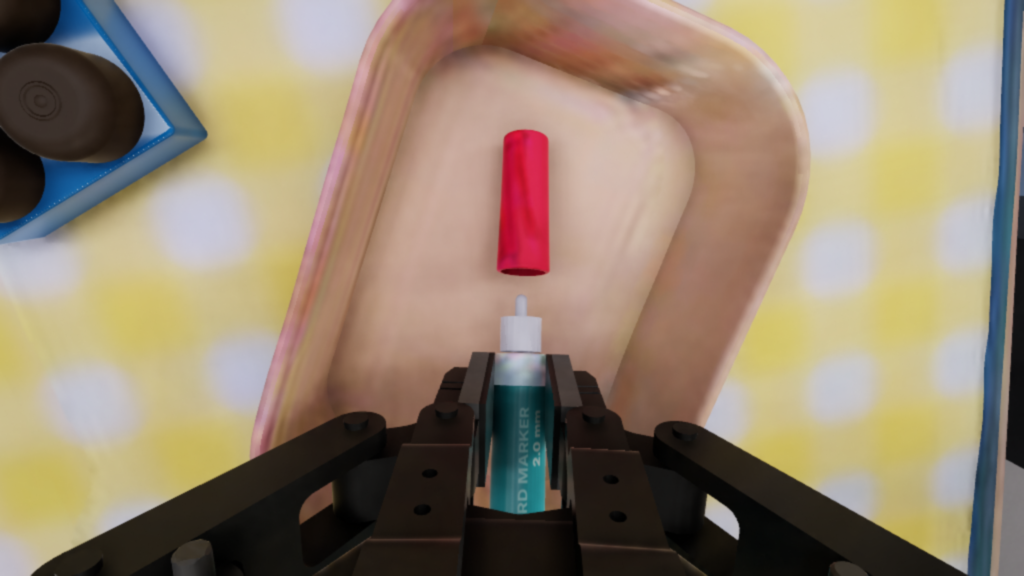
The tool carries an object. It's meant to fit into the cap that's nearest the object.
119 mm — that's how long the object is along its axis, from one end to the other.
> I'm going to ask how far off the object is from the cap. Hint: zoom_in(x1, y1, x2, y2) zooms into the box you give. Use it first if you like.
zoom_in(340, 240, 570, 470)
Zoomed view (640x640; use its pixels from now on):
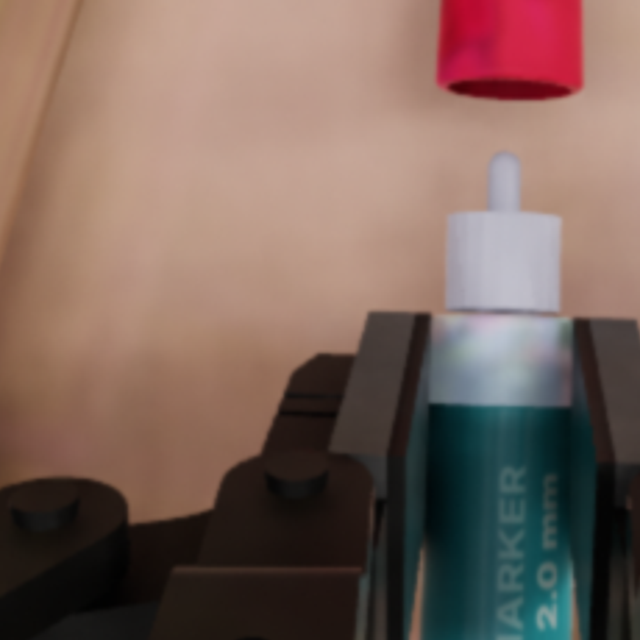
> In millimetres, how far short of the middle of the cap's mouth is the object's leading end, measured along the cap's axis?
6.7 mm
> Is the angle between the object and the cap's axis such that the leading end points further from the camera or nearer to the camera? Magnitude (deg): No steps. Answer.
Further, 1°
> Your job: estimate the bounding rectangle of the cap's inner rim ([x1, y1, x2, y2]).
[446, 78, 571, 98]
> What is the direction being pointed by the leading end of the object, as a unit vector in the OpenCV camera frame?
[0.02, -0.99, 0.15]
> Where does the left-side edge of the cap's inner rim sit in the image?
[445, 87]
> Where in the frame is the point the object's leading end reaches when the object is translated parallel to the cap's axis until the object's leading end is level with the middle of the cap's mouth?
[506, 91]
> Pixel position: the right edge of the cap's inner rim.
[572, 90]
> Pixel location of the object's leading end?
[505, 151]
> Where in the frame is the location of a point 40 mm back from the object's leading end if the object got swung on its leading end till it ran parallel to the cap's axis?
[496, 524]
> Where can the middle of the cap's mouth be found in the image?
[509, 88]
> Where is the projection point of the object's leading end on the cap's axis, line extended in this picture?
[507, 149]
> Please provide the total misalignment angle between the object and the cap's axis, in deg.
1°
